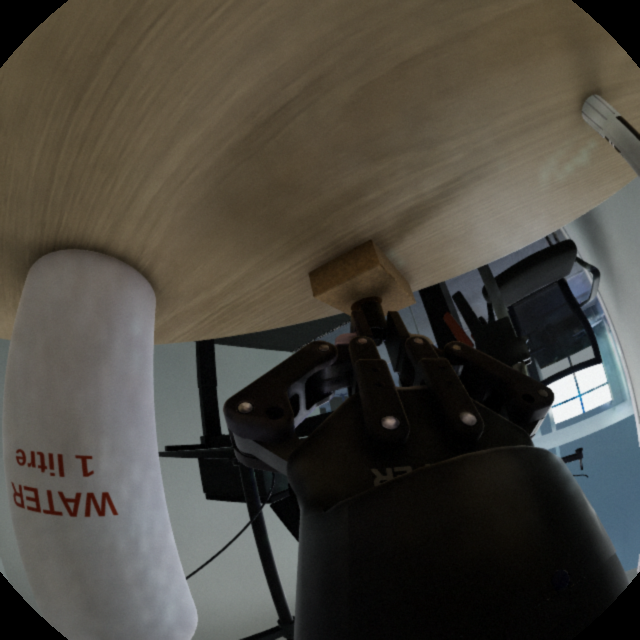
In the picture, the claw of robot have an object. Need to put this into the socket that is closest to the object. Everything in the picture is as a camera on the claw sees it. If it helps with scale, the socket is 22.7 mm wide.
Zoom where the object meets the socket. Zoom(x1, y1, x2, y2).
zoom(320, 280, 420, 380)
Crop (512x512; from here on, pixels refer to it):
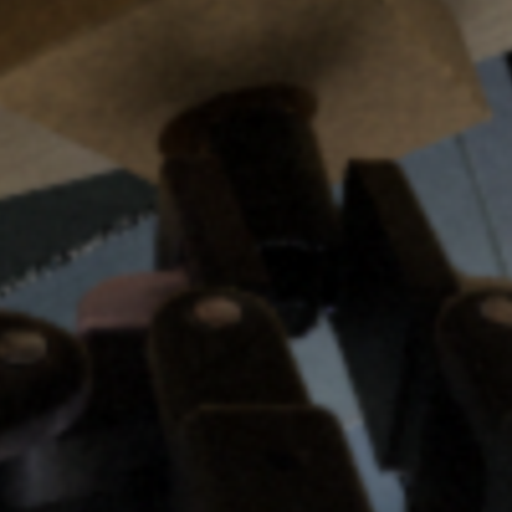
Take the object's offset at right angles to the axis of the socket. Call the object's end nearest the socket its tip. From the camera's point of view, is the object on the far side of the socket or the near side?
The near side
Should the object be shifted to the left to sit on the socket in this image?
Yes
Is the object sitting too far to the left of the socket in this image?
No
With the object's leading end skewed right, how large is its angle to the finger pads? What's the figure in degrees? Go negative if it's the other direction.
0
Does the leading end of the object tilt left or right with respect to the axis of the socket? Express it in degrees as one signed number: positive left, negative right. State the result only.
-6
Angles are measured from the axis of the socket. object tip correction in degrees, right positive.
-6
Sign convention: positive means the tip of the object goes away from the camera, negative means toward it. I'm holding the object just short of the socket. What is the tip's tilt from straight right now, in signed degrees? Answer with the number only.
21
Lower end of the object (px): [258, 147]
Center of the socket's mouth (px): [238, 125]
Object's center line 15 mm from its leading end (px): [271, 234]
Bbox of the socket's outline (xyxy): [156, 83, 319, 165]
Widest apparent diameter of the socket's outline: 170 px
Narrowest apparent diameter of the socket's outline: 68 px
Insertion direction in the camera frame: [-0.19, -0.90, 0.39]
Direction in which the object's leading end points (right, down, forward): [0.01, -0.75, 0.66]
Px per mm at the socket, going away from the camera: 3.0
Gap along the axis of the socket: 5 mm
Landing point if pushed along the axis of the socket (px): [248, 111]
